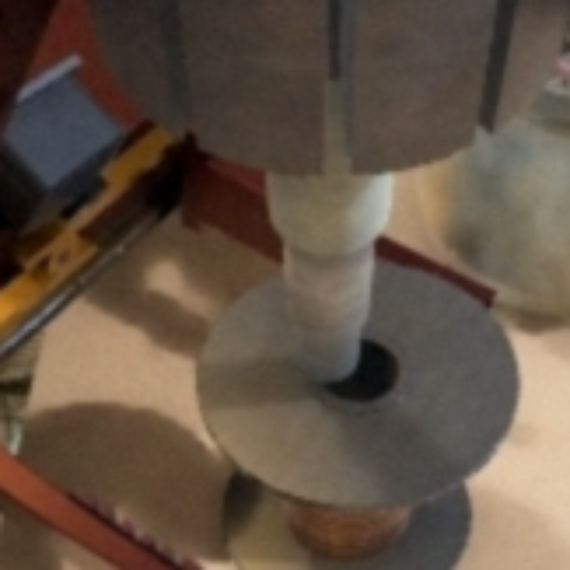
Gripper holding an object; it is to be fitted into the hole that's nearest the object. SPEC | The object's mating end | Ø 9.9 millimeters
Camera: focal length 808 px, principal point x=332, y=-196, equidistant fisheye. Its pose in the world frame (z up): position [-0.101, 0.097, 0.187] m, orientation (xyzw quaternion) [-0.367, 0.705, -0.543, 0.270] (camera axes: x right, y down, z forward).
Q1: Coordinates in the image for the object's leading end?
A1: x=327, y=358
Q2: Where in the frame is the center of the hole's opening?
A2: x=358, y=369
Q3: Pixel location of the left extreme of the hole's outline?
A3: x=318, y=367
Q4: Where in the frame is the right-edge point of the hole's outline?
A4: x=399, y=370
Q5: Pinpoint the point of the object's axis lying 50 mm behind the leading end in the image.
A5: x=329, y=182
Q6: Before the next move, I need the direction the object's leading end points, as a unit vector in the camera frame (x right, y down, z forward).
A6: [-0.01, 0.91, 0.42]
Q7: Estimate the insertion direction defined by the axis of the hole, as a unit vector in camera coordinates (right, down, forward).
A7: [-0.02, 0.96, 0.26]
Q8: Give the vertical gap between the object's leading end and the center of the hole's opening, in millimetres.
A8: 6 mm
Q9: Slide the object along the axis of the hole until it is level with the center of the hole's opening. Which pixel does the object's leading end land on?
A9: x=327, y=376
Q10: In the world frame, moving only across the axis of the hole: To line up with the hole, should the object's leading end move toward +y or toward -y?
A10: -y
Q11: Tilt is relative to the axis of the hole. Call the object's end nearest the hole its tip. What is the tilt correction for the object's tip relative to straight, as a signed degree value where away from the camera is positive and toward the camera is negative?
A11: -10°
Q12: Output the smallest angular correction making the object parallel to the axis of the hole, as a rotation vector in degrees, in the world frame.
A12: [6, 7, 0]
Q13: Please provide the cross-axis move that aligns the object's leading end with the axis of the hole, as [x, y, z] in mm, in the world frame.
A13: [-1.8, -5.3, 0.0]
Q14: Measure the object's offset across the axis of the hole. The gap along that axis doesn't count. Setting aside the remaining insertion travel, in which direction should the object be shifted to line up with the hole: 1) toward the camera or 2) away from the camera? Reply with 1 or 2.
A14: 2
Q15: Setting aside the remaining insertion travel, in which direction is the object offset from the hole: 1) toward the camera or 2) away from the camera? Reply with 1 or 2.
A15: 1
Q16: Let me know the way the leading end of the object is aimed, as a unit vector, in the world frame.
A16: [0.13, -0.11, -0.99]
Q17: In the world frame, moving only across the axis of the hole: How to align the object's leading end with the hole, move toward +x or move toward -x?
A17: -x
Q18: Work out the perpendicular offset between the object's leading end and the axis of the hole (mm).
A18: 6 mm
